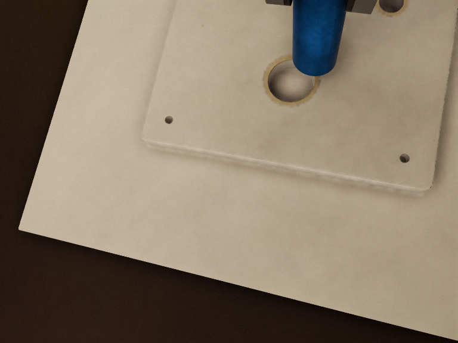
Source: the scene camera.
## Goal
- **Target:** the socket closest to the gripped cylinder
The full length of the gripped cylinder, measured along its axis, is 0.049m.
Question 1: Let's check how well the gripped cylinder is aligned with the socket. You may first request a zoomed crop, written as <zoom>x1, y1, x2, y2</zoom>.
<zoom>210, 0, 390, 180</zoom>
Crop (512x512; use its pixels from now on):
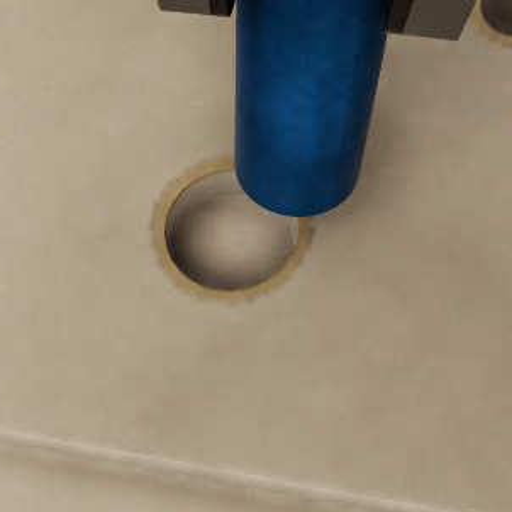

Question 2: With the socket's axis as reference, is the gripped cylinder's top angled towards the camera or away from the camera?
away

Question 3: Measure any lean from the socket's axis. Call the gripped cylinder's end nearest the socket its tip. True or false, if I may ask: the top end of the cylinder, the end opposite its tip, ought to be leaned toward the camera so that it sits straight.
True

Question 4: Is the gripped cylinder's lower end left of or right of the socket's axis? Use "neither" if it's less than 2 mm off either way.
right

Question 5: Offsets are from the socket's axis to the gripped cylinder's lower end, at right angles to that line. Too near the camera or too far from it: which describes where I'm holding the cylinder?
Too far from it.

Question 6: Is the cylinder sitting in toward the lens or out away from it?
out

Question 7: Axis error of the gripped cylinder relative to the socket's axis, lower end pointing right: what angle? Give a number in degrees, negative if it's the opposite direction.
0.0

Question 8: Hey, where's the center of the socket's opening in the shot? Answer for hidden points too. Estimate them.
(231, 228)

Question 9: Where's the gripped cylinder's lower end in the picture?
(296, 167)

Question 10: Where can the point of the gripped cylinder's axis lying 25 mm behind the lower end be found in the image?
(312, 25)

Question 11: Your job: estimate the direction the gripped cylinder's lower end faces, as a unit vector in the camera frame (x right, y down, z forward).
[0.15, 0.31, 0.94]

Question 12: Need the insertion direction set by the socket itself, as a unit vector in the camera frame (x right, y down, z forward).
[0.16, 0.19, 0.97]

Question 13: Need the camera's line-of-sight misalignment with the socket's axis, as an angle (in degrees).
24.6°

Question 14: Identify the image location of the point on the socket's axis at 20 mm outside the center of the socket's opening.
(231, 155)

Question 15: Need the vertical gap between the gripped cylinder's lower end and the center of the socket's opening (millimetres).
8.8 mm

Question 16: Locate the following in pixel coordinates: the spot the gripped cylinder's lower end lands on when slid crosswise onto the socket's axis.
(231, 199)

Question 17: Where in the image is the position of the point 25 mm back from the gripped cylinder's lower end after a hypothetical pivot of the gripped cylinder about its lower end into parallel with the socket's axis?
(310, 52)

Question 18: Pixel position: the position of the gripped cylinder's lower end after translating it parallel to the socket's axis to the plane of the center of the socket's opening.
(292, 198)
